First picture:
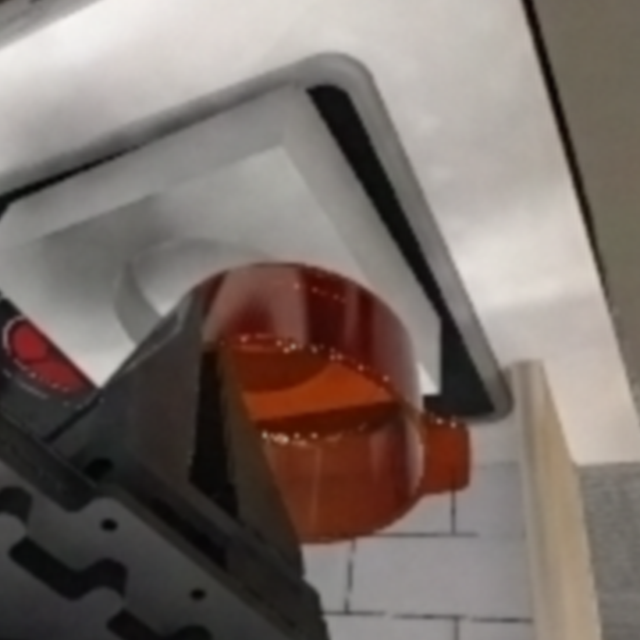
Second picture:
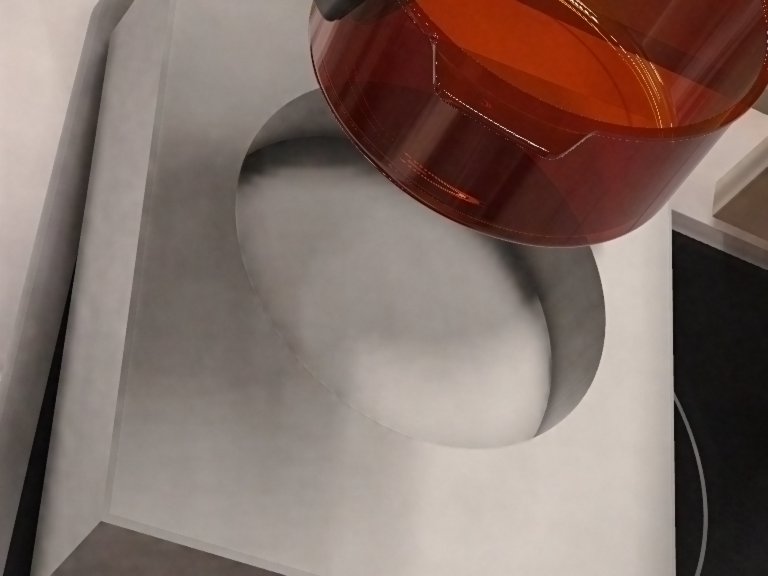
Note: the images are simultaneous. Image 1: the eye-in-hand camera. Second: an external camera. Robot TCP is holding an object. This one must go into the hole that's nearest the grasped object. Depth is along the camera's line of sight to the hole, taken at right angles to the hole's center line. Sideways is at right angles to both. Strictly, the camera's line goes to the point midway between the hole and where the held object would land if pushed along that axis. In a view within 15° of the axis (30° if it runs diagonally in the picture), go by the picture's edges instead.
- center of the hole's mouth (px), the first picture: [222, 323]
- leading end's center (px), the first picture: [287, 357]
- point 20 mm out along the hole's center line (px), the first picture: [209, 367]
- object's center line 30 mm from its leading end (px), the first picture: [276, 430]
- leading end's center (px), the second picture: [492, 94]
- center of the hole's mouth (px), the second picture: [426, 259]
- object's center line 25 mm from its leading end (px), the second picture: [545, 9]
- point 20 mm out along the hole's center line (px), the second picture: [476, 207]
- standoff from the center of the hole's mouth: 20.1 mm
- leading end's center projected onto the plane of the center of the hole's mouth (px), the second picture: [443, 147]
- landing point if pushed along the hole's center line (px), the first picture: [296, 311]

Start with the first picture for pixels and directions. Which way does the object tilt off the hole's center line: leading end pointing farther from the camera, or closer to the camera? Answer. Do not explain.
farther

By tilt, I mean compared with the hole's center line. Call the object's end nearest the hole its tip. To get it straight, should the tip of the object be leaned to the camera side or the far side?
Lean it 8° to the camera side.

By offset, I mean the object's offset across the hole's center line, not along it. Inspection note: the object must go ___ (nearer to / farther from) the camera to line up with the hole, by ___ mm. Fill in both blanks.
Farther from, 16.2 mm

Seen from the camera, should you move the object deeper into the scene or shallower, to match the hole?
Deeper

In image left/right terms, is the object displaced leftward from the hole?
No

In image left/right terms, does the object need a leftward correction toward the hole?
Yes

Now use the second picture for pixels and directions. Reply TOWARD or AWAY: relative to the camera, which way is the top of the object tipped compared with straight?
AWAY

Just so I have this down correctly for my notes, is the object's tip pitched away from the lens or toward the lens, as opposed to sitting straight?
Toward
